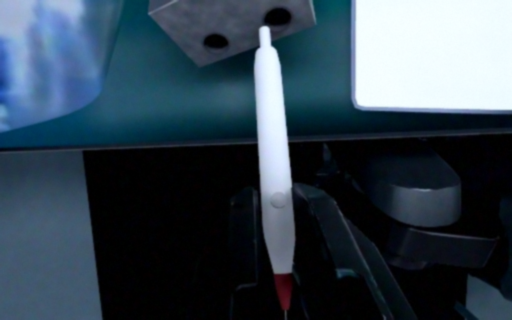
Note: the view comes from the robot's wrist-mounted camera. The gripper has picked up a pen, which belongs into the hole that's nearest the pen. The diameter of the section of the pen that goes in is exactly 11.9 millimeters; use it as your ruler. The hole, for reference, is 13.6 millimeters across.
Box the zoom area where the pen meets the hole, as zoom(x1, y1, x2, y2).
zoom(190, 0, 310, 120)
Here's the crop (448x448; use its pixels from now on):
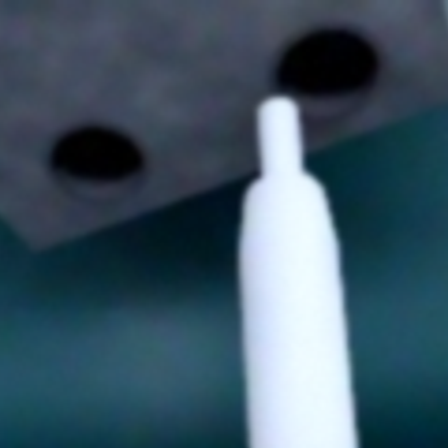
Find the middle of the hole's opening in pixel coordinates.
[327, 74]
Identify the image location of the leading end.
[278, 113]
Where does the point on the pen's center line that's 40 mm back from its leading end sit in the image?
[297, 381]
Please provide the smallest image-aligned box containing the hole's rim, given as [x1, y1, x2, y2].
[276, 29, 378, 116]
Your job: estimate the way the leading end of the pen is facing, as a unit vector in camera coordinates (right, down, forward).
[-0.04, -0.94, 0.35]
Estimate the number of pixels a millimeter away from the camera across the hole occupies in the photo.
6.3
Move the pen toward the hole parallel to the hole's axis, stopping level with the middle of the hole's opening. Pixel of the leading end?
[274, 65]
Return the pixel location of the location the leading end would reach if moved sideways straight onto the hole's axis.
[332, 122]
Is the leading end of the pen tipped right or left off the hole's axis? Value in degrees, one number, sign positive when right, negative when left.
0.0
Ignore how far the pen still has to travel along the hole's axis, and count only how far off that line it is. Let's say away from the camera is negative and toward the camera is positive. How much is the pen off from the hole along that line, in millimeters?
+2.5 mm
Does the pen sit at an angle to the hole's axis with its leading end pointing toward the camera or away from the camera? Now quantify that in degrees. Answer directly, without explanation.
Toward, 1.3°
